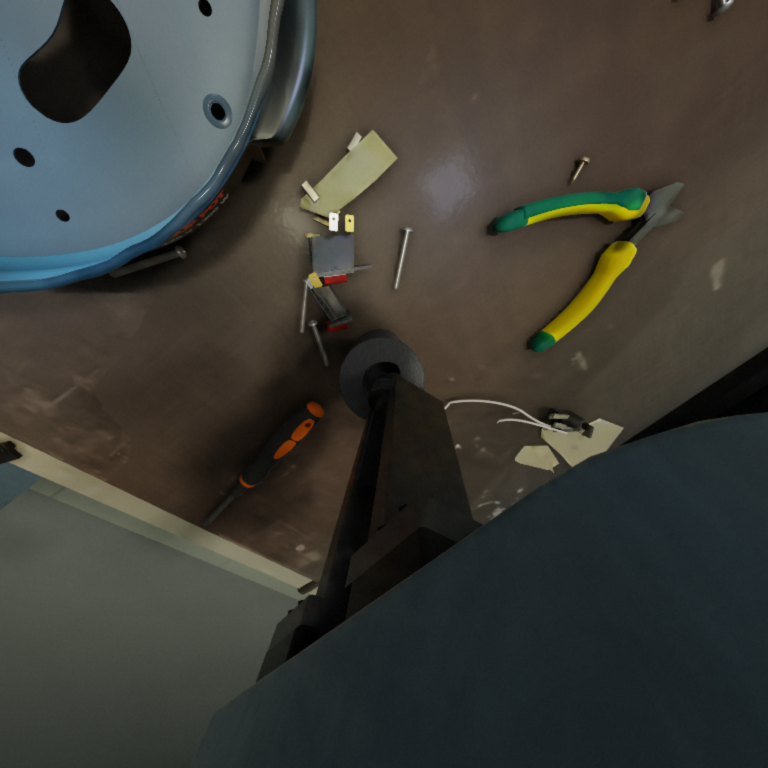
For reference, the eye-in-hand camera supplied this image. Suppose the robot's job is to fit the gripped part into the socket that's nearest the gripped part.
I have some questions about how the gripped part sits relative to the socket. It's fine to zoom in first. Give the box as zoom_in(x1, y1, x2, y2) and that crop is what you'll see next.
zoom_in(330, 350, 430, 450)
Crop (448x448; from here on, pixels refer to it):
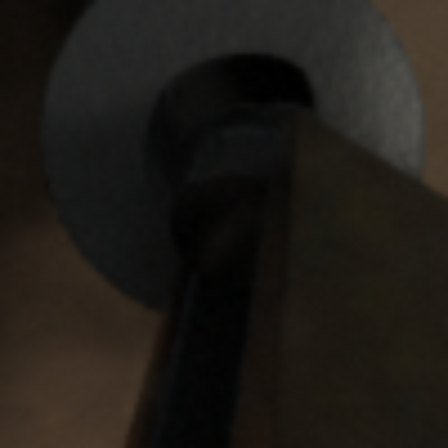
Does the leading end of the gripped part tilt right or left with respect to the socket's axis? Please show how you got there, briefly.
Leading end at (253, 180)
20 mm back along its center line: (226, 258)
If it were straight, that would be at (240, 209)
The difference has a component of 15.1 px left
At about 9.19 px/mm, that's 15.1 / 9.19 = 1.6 mm
Its rear end leans asin(1.6 / 20) = 5° that way, so its leading end points right
Answer: Right
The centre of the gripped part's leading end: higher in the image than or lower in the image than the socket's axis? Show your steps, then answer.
Leading end at (253, 180), socket at (229, 140)
Gap along the axis ≈ 8.0 mm
Pushed straight in, it lands at (257, 171)
Its miss has a component of 31.1 px down in the image
Scale that way ≈ 7.57 px/mm
Offset = 31.1 / 7.57 = 4.1 mm
Answer: Lower
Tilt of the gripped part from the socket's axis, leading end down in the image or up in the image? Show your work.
Leading end at (253, 180)
20 mm back along its center line: (226, 258)
If it were straight, that would be at (240, 209)
The difference has a component of 50.8 px down in the image
At about 9.06 px/mm, that's 50.8 / 9.06 = 5.6 mm
Its rear end leans asin(5.6 / 20) = 16° that way, so its leading end points up in the image
Answer: Up
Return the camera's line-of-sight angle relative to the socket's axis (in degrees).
9°
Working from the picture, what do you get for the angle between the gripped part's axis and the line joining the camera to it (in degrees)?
27°
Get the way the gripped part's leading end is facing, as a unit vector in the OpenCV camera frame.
[0.16, -0.40, 0.90]
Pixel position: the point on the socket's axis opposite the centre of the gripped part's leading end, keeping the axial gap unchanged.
(223, 147)
